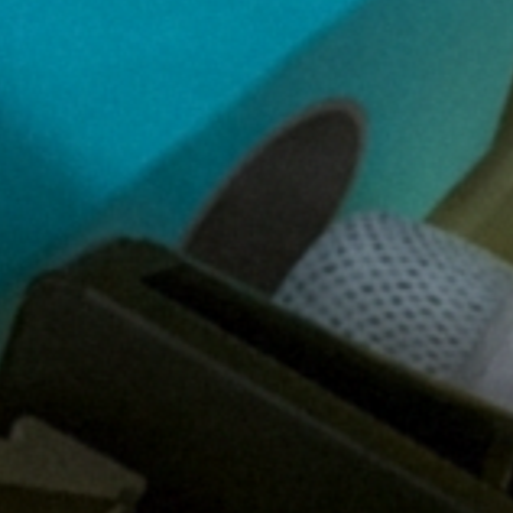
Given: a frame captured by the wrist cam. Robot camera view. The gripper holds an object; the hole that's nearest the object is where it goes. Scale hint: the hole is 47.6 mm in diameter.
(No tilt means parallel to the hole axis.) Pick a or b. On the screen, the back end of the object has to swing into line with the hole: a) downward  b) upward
a

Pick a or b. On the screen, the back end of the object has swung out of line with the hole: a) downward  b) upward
b

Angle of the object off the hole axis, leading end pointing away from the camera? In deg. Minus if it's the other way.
-5

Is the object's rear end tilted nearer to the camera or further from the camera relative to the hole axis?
Further
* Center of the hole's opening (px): (266, 234)
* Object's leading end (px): (293, 290)
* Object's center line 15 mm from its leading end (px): (372, 339)
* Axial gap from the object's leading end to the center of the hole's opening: 0.85 cm
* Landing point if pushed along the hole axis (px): (251, 260)
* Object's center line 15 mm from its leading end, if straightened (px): (367, 342)
